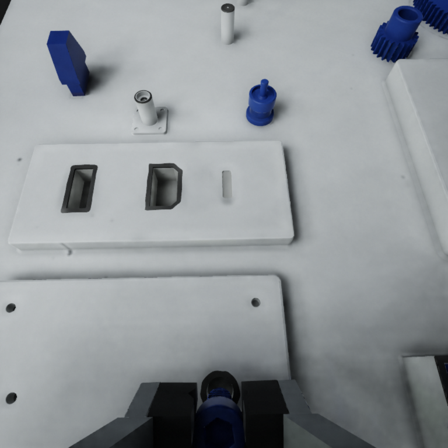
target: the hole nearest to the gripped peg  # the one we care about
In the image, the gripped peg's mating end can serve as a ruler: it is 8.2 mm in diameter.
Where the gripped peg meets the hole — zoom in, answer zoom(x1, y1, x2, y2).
zoom(180, 340, 280, 440)
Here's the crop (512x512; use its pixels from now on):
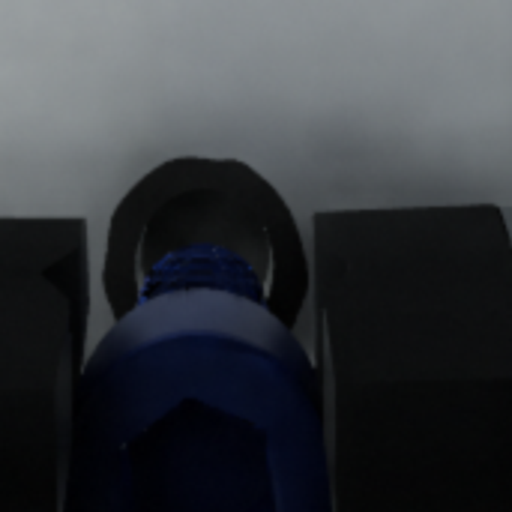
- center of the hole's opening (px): (204, 266)
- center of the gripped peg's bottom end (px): (201, 313)
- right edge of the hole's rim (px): (274, 266)
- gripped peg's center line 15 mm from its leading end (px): (199, 392)
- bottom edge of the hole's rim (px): (203, 346)
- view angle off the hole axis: 4°
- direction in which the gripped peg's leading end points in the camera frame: [-0.01, 0.27, 0.96]
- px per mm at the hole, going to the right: 15.5
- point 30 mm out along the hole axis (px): (199, 318)
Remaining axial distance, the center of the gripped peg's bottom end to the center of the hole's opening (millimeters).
Hard to tell when looking along the axis: about 0 to 4 mm. A look from the side would settle it.
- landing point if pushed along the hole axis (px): (201, 310)
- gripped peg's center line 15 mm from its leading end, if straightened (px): (199, 344)
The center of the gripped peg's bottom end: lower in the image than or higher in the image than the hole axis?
lower
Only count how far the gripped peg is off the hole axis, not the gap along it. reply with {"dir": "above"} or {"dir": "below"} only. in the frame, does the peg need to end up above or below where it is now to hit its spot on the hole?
{"dir": "above"}
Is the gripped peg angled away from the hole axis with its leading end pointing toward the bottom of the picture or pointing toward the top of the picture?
up
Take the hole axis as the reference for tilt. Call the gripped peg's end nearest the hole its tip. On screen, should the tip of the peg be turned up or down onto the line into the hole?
down
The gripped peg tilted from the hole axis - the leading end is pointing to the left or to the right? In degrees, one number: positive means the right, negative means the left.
0
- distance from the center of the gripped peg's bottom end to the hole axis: 2.5 mm
